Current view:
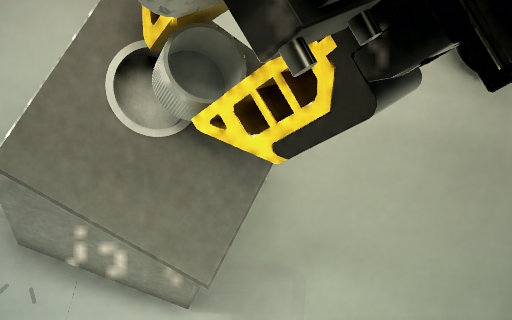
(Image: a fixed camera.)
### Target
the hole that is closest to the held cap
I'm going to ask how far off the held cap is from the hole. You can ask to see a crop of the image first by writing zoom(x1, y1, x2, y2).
zoom(80, 0, 340, 260)
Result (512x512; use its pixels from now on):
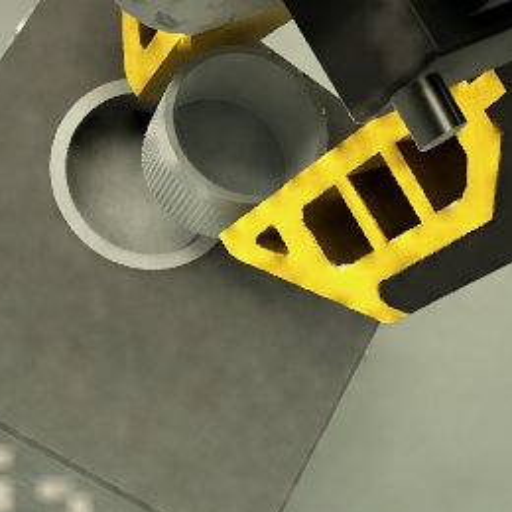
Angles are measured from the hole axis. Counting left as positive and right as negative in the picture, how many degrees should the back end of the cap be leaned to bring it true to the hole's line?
-3°
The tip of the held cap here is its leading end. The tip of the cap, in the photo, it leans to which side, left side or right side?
right
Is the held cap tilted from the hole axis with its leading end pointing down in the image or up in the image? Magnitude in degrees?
8 degrees down
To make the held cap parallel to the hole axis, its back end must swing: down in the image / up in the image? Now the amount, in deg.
8 degrees down
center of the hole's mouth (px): (148, 173)
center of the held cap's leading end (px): (217, 166)
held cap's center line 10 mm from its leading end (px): (232, 145)
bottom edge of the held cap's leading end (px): (218, 240)
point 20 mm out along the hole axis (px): (179, 147)
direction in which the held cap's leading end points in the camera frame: [-0.35, 0.24, 0.91]
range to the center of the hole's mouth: 21.4 cm
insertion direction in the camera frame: [-0.41, 0.10, 0.91]
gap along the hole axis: 9.3 mm
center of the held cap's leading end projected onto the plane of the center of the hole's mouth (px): (201, 177)
